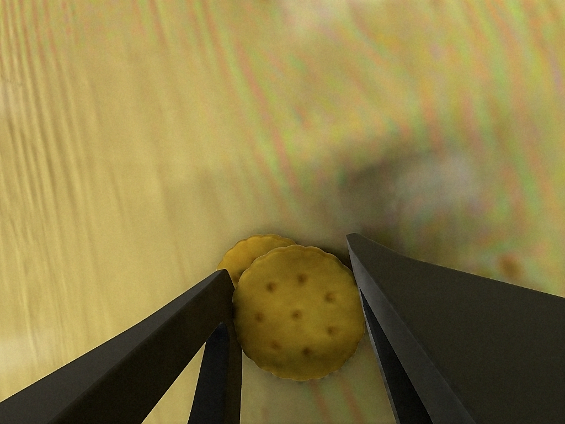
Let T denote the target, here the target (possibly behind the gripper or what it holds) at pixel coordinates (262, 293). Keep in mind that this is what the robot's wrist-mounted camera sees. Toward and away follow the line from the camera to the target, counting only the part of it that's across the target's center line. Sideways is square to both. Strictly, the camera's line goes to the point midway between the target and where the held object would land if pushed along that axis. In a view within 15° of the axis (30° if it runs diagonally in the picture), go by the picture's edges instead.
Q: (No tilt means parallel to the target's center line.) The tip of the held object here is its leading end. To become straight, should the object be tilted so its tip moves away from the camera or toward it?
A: It should be tilted so its tip moves toward the camera.

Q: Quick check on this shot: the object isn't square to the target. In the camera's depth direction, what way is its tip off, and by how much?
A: Away from the camera, 10°

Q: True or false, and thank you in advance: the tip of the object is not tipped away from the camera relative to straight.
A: False

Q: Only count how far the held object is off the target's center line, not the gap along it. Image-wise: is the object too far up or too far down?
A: Too far down

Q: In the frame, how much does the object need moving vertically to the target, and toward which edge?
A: 8.5 mm, toward the top edge

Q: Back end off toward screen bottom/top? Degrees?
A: Toward screen bottom, 11°

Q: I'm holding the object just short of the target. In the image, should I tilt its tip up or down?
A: Down

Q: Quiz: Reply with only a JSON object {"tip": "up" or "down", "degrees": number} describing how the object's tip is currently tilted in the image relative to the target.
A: {"tip": "up", "degrees": 11}

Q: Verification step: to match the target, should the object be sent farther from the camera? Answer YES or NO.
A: YES

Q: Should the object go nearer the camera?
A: No

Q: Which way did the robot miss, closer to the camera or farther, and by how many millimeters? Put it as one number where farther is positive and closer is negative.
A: -9.4 mm
